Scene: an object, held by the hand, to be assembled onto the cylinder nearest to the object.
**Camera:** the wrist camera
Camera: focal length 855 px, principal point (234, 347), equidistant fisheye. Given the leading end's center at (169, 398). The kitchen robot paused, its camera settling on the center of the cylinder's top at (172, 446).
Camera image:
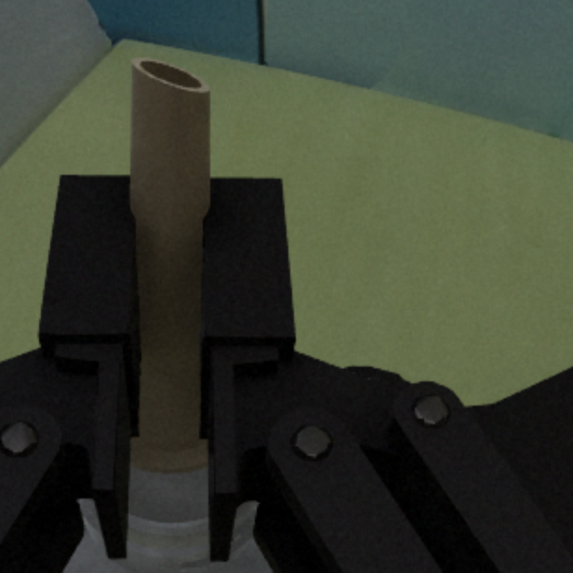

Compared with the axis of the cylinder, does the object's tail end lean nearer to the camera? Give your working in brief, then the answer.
Leading end at (169, 398)
30 mm back along its center line: (169, 217)
If it were straight, that would be at (171, 204)
The difference has a component of 12.2 px nearer to the camera
At about 6.31 px/mm, that's 12.2 / 6.31 = 1.9 mm
Its tail end leans asin(1.9 / 30) = 4° that way, so its leading end points further from the camera
Answer: yes
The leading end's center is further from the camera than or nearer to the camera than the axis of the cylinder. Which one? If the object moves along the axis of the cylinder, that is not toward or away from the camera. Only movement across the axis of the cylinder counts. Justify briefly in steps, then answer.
Leading end at (169, 398), cylinder at (172, 446)
Gap along the axis ≈ 1.2 mm
Pushed straight on, it lands at (169, 404)
Its miss has a component of 42.4 px further from the camera
Scale that way ≈ 6.5 px/mm
Offset = 42.4 / 6.5 = 6.5 mm
Answer: further
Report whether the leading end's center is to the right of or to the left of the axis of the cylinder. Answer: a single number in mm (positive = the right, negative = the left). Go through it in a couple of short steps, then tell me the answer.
Leading end at (169, 398), cylinder at (172, 446)
Gap along the axis ≈ 1.2 mm
Pushed straight on, it lands at (169, 404)
Its miss has a component of 2.7 px to the left
Scale that way ≈ 8.19 px/mm
Offset = 2.7 / 8.19 = 0.3 mm
Answer: -0.3
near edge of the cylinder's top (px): (172, 532)
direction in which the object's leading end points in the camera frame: [-0.06, 0.63, 0.78]
